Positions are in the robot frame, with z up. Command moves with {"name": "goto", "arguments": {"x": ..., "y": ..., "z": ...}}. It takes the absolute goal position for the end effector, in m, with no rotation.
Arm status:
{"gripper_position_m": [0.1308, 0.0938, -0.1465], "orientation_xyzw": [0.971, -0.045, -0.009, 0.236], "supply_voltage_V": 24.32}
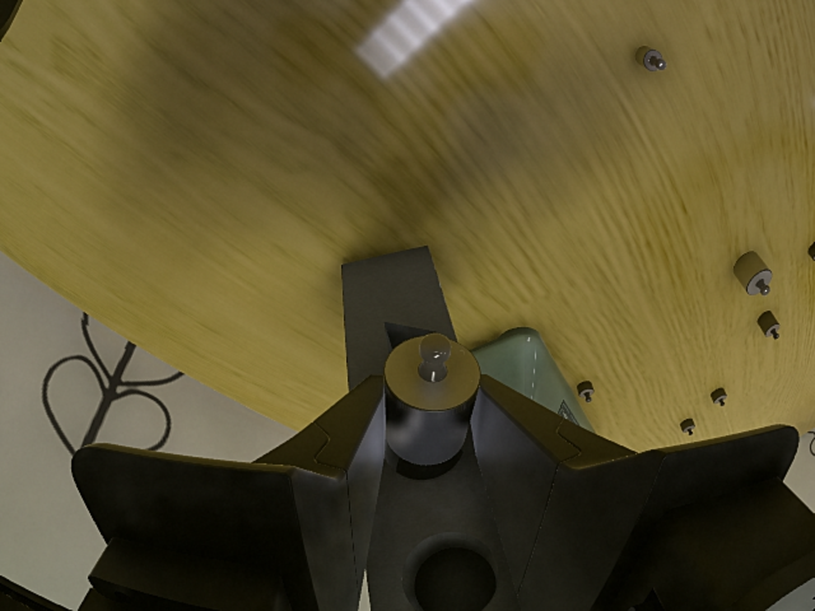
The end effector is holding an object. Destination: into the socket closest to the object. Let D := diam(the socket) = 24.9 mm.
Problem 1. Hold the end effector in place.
{"name": "goto", "arguments": {"x": 0.1308, "y": 0.0938, "z": -0.1465}}
